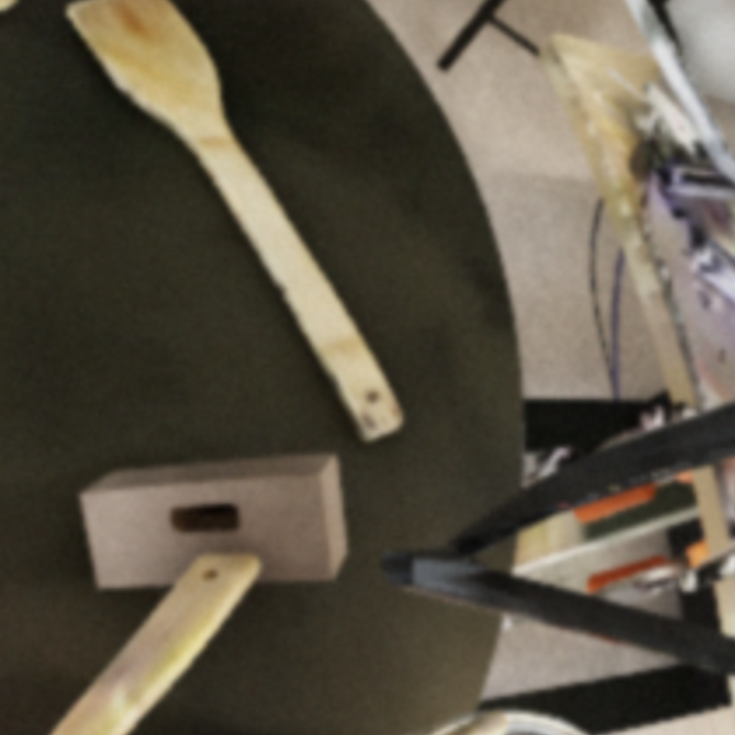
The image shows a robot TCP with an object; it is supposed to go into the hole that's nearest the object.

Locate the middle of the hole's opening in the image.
(204, 518)
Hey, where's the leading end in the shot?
(232, 561)
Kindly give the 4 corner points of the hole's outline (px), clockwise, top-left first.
(168, 507), (237, 503), (241, 529), (172, 533)
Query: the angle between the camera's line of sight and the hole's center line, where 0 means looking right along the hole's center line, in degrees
22.6°
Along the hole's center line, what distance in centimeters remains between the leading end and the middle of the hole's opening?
Can't tell exactly at this size: probably 0.00 to 2.90 cm. A closer look would settle it.
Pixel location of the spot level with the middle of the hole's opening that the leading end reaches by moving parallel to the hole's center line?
(235, 558)
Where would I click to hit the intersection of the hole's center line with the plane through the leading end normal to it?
(201, 521)
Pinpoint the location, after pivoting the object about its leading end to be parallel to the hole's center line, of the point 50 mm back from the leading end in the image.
(191, 608)
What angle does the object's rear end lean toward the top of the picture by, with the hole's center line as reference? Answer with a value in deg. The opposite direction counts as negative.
-12.1
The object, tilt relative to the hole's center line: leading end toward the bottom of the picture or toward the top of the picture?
up
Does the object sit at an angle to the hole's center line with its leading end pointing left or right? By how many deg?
right, 7.6°
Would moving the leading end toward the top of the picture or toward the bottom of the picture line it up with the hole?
up
